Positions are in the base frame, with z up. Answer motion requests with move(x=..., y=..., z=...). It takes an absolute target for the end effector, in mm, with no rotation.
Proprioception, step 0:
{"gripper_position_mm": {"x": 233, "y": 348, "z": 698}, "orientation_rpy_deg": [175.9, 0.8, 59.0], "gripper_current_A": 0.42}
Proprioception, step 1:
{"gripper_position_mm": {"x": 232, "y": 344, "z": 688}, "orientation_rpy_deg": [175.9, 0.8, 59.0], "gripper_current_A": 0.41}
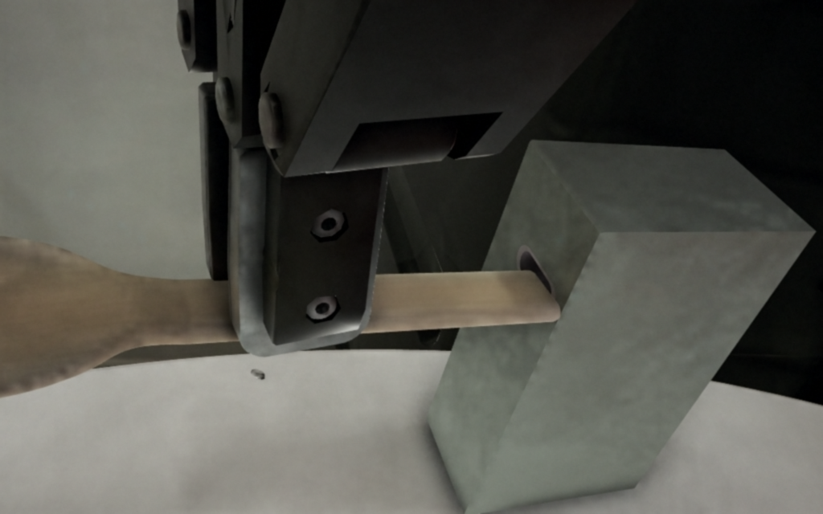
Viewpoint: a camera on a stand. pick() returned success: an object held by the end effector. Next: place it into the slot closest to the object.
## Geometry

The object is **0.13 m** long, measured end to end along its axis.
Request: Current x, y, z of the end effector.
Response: {"x": 232, "y": 344, "z": 688}

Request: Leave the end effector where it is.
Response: move(x=232, y=344, z=688)

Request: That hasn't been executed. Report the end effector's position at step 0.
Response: {"x": 233, "y": 348, "z": 698}
